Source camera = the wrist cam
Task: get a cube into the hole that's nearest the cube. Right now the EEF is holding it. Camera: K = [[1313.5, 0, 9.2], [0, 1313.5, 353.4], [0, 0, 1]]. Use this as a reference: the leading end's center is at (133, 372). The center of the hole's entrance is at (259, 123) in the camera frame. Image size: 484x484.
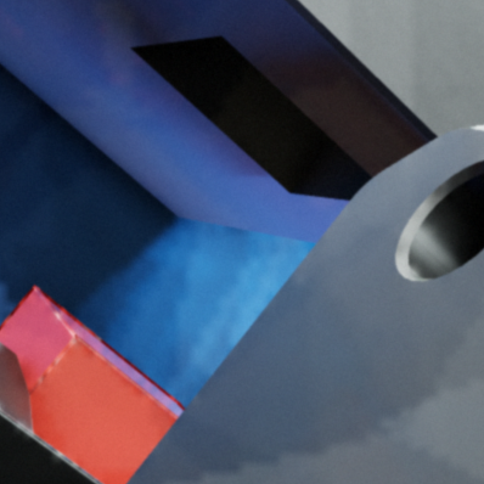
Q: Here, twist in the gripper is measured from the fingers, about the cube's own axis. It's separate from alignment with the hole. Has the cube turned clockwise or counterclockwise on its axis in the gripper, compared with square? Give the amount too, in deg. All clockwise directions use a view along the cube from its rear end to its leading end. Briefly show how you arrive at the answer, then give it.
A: Across its leading end, its midline runs from (53, 307) to (209, 433)
Square in the fingers, that would run from (54, 308) to (209, 433)
So it's rolled about 1° counterclockwise
Final answer: 1° counterclockwise
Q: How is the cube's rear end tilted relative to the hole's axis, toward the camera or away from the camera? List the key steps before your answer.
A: If it were straight, the cube would be seen about 86° from end-on
It's seen about 93° from end-on
Its rear end leans 93 - 86 = 7° away from the camera, so its leading end points toward the camera
Final answer: Away
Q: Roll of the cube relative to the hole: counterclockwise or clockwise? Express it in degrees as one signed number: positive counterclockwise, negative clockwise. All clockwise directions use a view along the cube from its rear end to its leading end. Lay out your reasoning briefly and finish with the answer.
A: Across its leading end, its midline runs from (53, 307) to (209, 433)
Matched to the hole, that would run from (54, 308) to (209, 433)
So it's rolled about 1° counterclockwise
Final answer: 1
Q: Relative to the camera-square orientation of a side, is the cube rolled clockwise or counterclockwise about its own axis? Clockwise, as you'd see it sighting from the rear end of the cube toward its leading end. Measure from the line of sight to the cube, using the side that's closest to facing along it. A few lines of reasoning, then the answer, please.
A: Across its leading end, its midline runs from (53, 307) to (209, 433)
Square to the camera, that would run from (51, 302) to (217, 443)
So it's rolled about 23° clockwise
Final answer: Clockwise
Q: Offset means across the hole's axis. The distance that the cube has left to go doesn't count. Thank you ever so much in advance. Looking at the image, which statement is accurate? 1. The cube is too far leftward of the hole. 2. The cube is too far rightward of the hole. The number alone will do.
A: 2
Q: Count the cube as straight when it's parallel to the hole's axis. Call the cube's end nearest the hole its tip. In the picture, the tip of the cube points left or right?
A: right
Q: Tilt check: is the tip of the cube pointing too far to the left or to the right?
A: right
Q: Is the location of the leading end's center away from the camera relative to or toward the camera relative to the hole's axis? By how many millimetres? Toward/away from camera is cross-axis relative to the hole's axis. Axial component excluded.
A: 21.1 mm away
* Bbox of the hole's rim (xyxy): [129, 35, 404, 207]
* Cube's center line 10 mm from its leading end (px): (87, 426)
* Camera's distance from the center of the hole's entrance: 16.8 cm
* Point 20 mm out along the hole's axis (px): (162, 252)
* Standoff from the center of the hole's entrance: 32.5 mm
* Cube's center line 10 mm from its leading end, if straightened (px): (90, 430)
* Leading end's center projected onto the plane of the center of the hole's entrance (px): (273, 186)
